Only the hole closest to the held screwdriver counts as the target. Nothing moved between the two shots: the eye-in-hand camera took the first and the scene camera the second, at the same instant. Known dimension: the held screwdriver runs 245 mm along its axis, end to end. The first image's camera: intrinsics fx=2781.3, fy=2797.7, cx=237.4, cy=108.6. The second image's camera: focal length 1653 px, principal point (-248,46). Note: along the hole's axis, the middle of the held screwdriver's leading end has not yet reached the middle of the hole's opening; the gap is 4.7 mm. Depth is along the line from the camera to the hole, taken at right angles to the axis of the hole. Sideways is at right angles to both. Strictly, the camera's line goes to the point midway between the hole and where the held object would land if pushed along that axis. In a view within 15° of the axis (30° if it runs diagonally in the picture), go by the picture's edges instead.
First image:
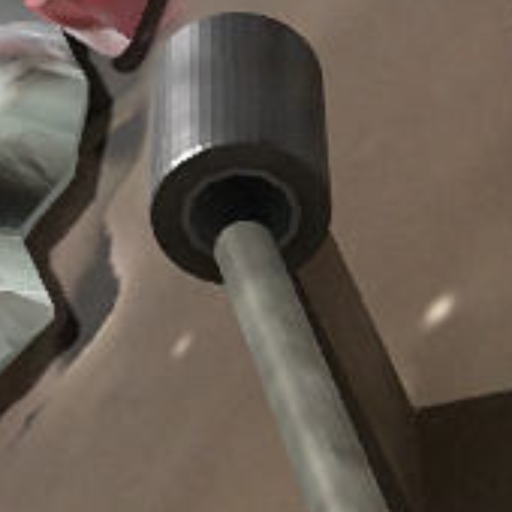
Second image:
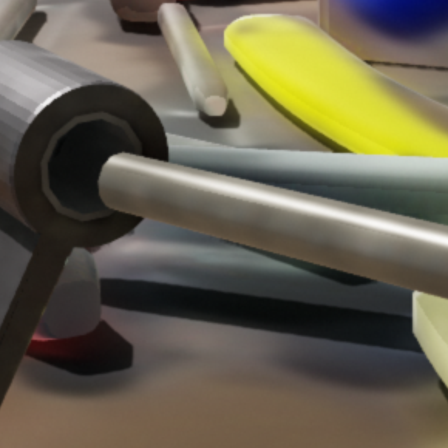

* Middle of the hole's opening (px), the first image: (240,216)
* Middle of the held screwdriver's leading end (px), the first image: (244,248)
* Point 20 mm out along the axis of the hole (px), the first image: (245,370)
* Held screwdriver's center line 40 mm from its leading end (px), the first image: (334,475)
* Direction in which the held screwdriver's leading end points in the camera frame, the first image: [-0.16, -0.36, 0.92]
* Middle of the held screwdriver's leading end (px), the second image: (119,181)
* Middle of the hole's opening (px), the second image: (92,166)
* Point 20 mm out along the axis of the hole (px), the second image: (206,233)
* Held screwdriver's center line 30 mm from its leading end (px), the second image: (408,252)
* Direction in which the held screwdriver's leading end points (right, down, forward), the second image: [-0.52, -0.11, 0.85]
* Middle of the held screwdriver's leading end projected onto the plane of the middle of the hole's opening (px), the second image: (95,166)
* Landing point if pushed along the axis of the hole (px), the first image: (243,214)
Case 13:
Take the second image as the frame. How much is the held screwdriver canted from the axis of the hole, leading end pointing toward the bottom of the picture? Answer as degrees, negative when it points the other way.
+12
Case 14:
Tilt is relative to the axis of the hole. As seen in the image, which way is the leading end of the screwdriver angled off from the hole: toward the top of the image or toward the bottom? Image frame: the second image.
bottom
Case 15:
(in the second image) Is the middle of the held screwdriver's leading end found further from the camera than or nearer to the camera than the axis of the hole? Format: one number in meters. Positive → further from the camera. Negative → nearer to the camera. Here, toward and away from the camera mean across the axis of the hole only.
+0.0003
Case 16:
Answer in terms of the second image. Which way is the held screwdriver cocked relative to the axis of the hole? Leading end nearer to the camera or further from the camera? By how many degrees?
Nearer, 12°
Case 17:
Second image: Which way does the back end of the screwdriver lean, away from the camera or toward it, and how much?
Away from the camera, 12 degrees.
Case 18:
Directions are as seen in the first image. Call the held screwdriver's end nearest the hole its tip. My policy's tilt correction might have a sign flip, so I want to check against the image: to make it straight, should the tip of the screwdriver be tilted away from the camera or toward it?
The tip should be tilted toward the camera.
